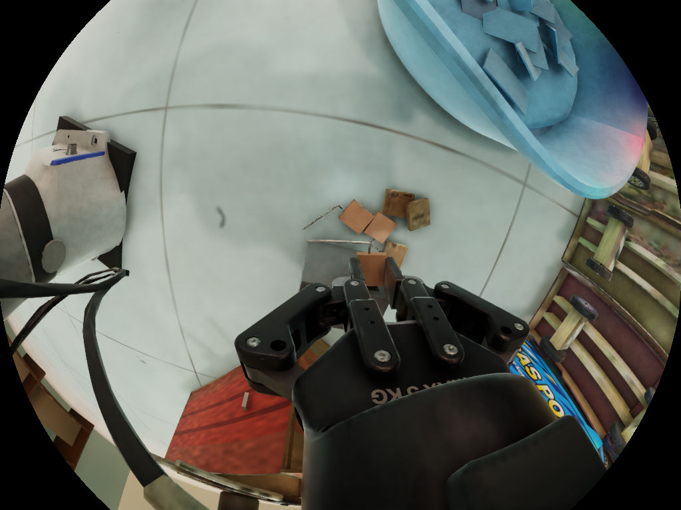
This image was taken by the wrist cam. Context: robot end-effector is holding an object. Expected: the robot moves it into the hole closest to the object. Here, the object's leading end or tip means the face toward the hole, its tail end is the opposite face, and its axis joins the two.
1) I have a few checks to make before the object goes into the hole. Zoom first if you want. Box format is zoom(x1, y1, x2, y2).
zoom(310, 230, 410, 330)
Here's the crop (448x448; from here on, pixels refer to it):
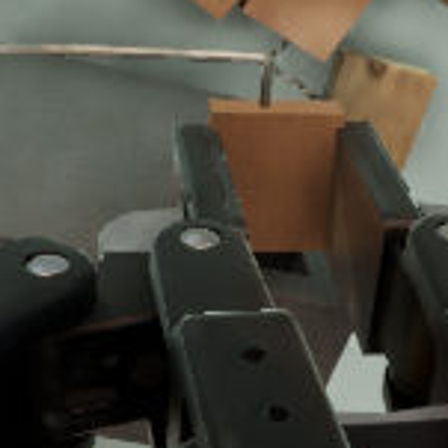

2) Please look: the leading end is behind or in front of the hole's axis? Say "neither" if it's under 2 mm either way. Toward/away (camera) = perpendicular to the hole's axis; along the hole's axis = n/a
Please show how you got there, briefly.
Leading end at (264,243), hole at (239,249)
Gap along the axis ≈ 4.8 mm
Pushed straight in, it lands at (255,266)
Its miss has a component of 10.7 px toward the viewer
Scale that way ≈ 2.88 px/mm
Offset = 10.7 / 2.88 = 3.7 mm
So: in front

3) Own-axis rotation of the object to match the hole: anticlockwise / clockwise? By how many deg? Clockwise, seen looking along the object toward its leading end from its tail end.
anticlockwise, 1 deg

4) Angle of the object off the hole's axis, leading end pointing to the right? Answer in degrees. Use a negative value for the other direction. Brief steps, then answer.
Leading end at (264,243)
30 mm back along its center line: (279,74)
If it were straight, that would be at (325,83)
The difference has a component of 46.3 px to the left
At about 6.45 px/mm, that's 46.3 / 6.45 = 7.2 mm
Its tail end leans asin(7.2 / 30) = 14° that way, so its leading end points to the right
So: 14

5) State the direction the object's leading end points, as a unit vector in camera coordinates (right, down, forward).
[-0.03, 0.92, 0.39]
